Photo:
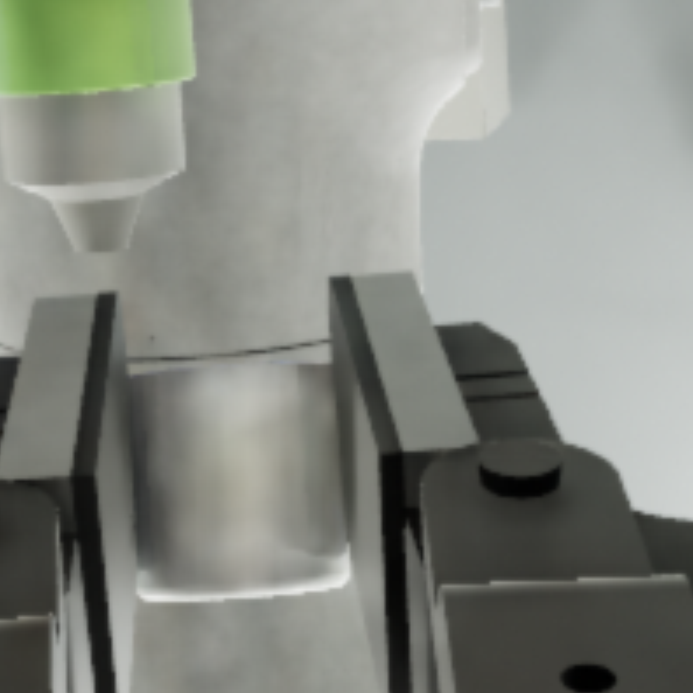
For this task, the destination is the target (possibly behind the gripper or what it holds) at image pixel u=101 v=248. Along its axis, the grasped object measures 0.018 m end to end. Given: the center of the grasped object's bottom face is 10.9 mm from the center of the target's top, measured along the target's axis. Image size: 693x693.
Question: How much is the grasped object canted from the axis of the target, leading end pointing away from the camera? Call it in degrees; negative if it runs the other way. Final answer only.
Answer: 16
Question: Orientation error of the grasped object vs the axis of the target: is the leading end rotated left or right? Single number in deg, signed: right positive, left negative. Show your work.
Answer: Leading end at (228, 371)
10 mm back along its center line: (236, 491)
If it were straight, that would be at (237, 486)
The difference has a component of 2.0 px left
At about 11.92 px/mm, that's 2.0 / 11.92 = 0.2 mm
Its back end leans asin(0.2 / 10) = 1° that way, so its leading end points right
Answer: 1
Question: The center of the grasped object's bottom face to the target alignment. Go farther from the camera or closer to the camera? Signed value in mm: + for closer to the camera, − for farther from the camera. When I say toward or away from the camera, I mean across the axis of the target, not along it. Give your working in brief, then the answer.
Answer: Leading end at (228, 371), target at (101, 248)
Gap along the axis ≈ 10.9 mm
Pushed straight on, it lands at (218, 243)
Its miss has a component of 4.6 px closer to the camera
Scale that way ≈ 1.88 px/mm
Offset = 4.6 / 1.88 = 2.4 mm
Answer: -2.4
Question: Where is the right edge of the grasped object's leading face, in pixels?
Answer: (334, 364)
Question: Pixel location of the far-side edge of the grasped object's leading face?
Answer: (225, 377)
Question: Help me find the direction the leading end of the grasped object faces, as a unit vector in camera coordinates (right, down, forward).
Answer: [-0.07, -0.99, 0.12]
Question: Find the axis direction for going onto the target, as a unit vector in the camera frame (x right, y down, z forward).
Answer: [-0.07, -0.98, -0.17]
